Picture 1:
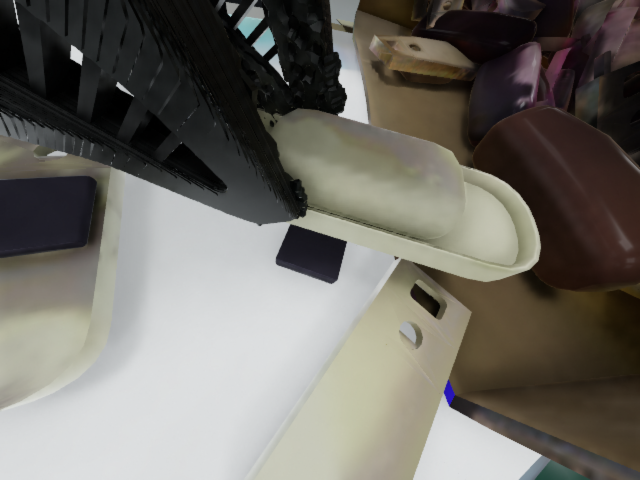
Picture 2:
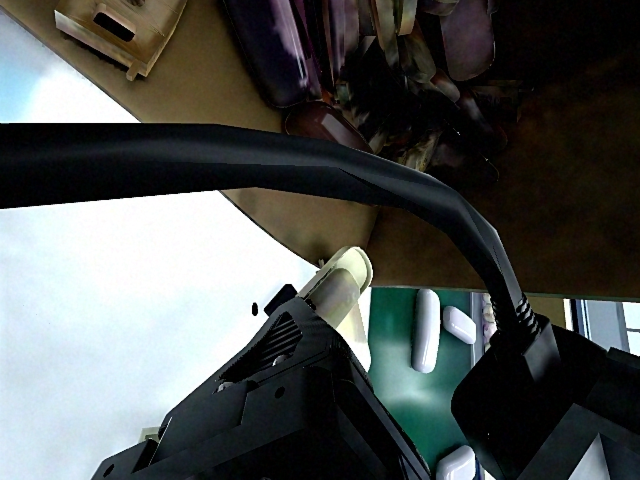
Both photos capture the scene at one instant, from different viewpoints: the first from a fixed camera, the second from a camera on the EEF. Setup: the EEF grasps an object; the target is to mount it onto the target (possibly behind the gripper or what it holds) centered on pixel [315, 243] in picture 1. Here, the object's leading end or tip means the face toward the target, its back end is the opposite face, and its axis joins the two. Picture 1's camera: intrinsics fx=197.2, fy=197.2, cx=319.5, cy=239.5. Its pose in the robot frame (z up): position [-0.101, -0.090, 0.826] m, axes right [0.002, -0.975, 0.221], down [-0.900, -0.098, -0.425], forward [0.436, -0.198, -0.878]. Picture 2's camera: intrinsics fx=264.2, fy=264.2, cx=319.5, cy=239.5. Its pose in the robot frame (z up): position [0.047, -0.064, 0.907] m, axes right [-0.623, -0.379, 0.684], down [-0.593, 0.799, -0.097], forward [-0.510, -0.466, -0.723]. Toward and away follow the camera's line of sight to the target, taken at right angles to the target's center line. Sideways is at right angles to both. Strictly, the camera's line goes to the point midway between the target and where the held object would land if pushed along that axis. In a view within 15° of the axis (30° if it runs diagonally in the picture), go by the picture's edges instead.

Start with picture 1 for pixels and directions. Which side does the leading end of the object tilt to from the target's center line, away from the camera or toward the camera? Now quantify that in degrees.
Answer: 0 deg
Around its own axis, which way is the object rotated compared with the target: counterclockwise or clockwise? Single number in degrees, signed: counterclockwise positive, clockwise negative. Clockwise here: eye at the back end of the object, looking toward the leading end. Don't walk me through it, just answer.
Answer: -1
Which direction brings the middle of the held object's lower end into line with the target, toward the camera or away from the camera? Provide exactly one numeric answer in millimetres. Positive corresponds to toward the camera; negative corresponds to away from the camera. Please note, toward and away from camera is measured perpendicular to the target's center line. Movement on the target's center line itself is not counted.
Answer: 4.3
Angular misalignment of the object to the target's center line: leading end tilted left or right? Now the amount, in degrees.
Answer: Right, 7 deg
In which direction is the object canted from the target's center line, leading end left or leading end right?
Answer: Right
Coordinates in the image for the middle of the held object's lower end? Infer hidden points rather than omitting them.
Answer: (332,187)
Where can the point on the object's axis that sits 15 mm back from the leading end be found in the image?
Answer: (342,143)
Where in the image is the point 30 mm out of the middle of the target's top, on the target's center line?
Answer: (336,201)
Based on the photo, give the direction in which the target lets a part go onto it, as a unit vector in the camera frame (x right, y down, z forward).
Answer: [-0.22, 0.42, 0.88]
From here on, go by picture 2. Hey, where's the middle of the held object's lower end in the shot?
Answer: (312,311)
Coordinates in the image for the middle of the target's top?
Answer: (289,309)
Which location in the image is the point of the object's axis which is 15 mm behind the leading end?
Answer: (327,316)
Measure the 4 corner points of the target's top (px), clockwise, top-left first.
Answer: (291,282), (309,307), (287,336), (267,311)
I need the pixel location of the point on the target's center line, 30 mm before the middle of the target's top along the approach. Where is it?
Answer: (318,313)
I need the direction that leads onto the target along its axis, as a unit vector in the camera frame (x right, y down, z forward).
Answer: [-0.68, 0.10, 0.72]
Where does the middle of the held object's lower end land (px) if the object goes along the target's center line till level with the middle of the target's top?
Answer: (284,307)
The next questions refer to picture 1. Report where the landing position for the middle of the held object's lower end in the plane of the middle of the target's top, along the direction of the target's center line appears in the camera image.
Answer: (313,232)
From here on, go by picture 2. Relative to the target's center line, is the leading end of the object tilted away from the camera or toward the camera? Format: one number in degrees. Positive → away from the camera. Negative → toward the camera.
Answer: 5
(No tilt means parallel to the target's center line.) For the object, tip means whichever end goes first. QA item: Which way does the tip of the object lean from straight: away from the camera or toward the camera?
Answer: The tip leans 5° away from the camera.
